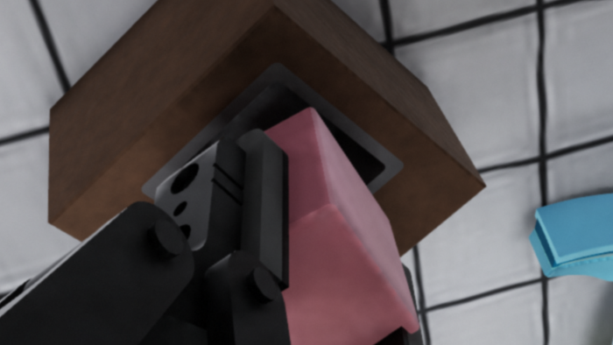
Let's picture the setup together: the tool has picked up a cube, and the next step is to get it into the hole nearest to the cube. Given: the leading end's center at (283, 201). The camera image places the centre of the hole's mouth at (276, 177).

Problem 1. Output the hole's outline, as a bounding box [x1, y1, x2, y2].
[159, 78, 387, 263]
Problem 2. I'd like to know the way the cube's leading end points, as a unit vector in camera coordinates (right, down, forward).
[-0.09, -0.49, 0.87]
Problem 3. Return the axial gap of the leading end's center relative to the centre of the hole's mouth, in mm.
5.0 mm
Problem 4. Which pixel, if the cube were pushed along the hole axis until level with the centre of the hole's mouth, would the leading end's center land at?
(278, 185)
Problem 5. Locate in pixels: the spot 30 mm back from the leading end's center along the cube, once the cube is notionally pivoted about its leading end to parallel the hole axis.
(315, 308)
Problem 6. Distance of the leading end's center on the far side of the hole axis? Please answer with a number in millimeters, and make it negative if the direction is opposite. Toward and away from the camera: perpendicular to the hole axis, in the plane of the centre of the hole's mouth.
+2.3
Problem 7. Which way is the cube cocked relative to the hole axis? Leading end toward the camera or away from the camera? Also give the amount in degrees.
away, 5.6 degrees
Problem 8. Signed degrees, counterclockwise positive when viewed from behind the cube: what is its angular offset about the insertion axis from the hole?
-14.0
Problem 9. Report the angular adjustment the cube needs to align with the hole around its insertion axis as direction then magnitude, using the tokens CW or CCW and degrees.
CCW 14.0
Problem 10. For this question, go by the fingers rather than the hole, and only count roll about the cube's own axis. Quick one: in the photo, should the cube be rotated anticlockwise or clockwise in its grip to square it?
It should be rotated anticlockwise in its grip.
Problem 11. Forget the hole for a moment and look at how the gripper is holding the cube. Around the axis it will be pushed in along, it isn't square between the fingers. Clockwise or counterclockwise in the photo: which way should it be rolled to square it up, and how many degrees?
counterclockwise, 10.4 degrees
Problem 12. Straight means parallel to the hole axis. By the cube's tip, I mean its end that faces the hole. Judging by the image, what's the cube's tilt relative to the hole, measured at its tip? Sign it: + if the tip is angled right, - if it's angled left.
5.4°
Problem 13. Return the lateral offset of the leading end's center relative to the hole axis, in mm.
2.3 mm
